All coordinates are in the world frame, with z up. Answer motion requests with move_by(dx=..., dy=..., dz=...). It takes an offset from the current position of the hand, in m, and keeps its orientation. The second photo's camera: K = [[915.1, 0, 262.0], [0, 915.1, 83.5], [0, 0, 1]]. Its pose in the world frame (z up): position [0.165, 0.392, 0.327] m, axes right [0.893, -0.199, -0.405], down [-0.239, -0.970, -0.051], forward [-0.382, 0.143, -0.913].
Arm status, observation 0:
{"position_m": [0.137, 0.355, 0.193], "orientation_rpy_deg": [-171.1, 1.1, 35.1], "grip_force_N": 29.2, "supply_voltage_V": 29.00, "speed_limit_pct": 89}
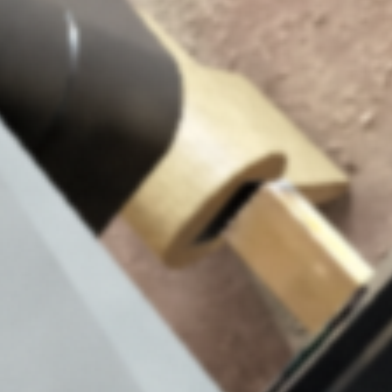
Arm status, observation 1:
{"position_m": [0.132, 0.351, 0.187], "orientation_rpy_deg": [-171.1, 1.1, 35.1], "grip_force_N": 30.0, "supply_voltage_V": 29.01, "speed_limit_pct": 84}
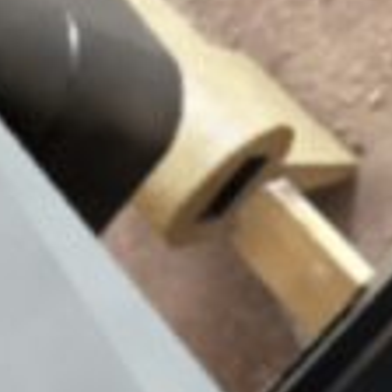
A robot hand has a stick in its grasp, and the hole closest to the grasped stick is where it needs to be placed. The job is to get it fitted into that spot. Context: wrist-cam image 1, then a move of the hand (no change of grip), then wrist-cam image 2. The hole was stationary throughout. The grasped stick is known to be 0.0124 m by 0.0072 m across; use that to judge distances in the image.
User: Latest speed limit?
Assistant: 84%
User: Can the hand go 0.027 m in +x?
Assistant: move_by(dx=0.027, dy=0.000, dz=0.000)
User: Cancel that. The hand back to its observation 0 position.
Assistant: move_by(dx=0.005, dy=0.004, dz=0.006)
